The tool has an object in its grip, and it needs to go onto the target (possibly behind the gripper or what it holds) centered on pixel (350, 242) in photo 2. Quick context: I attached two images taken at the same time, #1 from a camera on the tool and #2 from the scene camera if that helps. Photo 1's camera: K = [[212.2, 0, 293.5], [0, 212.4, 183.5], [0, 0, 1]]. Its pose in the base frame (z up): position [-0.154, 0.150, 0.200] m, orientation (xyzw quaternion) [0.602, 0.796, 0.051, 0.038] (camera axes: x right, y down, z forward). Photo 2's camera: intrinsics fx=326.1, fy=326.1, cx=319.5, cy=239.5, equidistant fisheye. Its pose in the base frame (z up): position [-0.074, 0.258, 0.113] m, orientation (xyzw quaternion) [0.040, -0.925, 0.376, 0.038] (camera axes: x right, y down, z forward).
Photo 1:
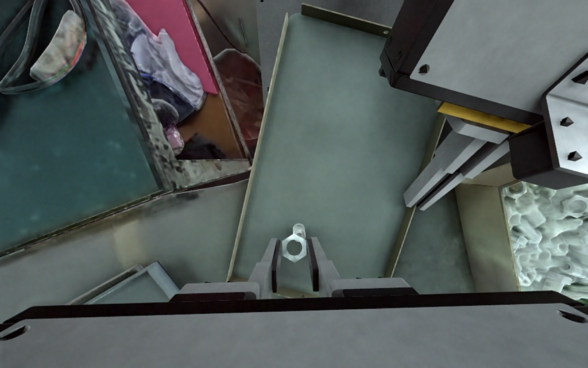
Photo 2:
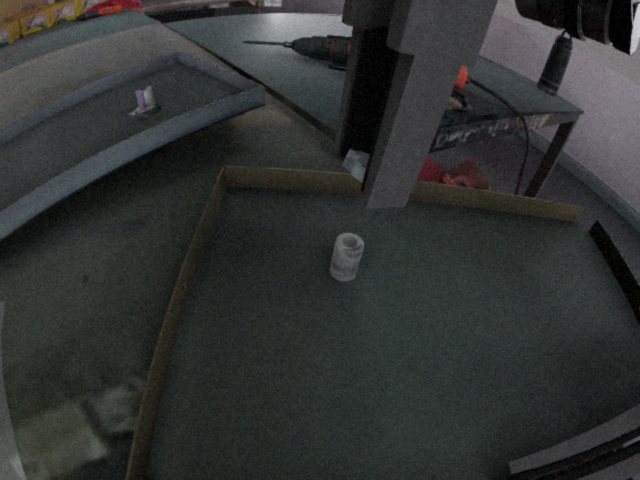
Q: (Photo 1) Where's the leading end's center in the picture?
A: (294, 247)
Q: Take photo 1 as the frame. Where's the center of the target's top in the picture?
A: (299, 236)
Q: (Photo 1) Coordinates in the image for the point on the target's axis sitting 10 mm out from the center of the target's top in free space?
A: (299, 240)
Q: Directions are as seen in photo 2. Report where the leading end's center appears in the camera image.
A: (366, 173)
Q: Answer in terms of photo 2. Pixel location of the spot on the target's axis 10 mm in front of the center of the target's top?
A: (354, 222)
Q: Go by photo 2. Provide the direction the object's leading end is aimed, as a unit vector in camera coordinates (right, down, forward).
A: [-0.41, 0.70, 0.59]
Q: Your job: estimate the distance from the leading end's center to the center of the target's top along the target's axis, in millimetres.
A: 28.0 mm
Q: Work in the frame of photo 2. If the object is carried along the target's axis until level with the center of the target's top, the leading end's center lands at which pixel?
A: (352, 233)
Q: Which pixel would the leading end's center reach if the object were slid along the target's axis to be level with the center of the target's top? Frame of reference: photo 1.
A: (294, 233)
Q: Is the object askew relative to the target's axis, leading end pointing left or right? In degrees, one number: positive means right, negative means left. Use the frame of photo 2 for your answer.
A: -16.6
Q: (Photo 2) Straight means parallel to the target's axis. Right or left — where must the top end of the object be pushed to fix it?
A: It must be pushed to the left.
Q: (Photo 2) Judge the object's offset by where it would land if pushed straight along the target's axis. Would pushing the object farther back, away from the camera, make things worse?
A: Yes
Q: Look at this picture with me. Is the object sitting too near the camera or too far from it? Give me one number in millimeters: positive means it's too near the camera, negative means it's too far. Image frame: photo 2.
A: -4.9 mm
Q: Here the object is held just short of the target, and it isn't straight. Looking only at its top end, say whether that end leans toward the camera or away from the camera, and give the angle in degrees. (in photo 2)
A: Away from the camera, 9.8°
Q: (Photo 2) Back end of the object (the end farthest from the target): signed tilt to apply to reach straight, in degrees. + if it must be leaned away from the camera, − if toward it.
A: -9.8°
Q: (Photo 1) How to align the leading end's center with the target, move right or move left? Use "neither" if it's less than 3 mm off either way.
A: right
